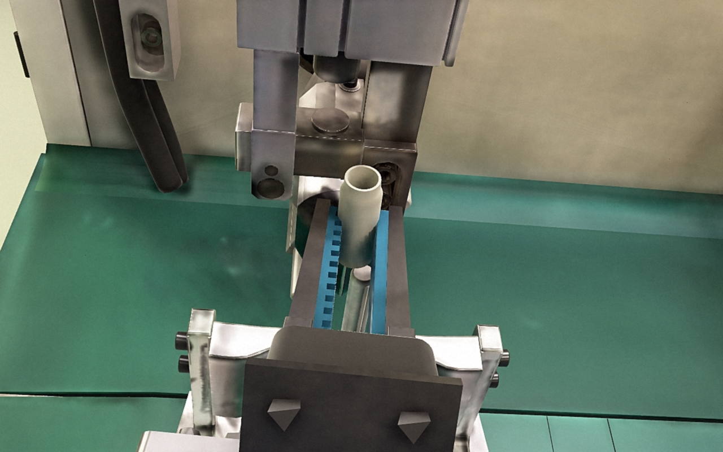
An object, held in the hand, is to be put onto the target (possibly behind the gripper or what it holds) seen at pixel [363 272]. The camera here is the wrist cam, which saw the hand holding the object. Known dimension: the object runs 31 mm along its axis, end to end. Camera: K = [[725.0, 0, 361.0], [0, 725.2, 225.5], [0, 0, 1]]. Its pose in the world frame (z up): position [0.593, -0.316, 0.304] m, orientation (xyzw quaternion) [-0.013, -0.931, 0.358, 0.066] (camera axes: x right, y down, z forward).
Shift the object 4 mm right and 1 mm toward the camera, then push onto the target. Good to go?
Yes. It's already straight, so go ahead.

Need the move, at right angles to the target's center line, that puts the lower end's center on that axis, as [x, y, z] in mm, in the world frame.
[-3.3, 2.1, 0.0]

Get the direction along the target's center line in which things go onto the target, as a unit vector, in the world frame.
[0.00, 0.00, -1.00]

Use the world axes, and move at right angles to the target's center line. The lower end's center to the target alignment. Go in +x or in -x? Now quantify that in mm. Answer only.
-x, 3 mm

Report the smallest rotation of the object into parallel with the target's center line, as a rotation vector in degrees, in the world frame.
[1, -2, 0]
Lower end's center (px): (353, 254)
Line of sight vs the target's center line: 39°
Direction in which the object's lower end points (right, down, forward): [-0.08, 0.65, 0.75]
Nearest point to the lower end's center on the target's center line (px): (366, 260)
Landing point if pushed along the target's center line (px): (351, 266)
